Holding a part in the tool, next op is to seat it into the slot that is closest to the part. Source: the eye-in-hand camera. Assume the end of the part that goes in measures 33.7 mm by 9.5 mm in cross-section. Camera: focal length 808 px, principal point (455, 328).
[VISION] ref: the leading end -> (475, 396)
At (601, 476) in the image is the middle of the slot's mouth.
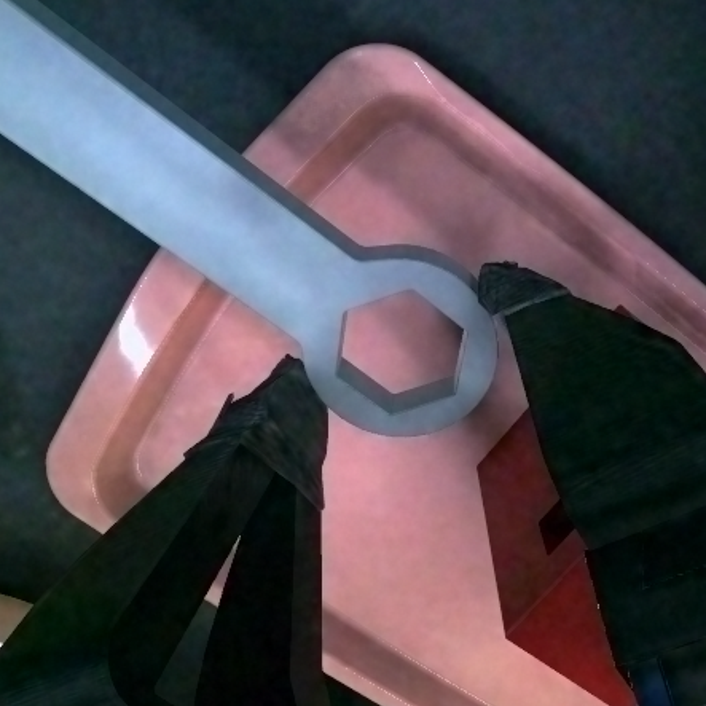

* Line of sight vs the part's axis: 72 deg
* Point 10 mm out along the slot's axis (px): (565, 449)
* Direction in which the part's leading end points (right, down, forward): [0.77, 0.58, 0.25]
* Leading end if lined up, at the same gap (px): (487, 391)
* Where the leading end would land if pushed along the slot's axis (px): (587, 478)

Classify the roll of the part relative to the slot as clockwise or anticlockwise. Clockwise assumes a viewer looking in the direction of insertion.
Clockwise

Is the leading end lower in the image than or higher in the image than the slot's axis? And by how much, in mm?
Lower, 2.2 mm

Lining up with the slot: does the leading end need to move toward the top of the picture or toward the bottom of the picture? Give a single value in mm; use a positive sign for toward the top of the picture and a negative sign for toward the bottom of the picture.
2.2

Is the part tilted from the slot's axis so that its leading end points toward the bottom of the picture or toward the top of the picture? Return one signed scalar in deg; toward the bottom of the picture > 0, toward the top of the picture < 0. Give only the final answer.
0

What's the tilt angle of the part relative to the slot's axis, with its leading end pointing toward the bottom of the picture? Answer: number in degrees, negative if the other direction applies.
0

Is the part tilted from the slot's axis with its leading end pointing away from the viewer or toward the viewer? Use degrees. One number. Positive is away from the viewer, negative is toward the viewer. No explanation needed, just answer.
1

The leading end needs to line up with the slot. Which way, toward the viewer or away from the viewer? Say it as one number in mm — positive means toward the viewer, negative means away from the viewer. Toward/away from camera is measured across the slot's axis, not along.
4.3

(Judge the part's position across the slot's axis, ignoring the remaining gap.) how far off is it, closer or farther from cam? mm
farther, 4.3 mm
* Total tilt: 1 deg
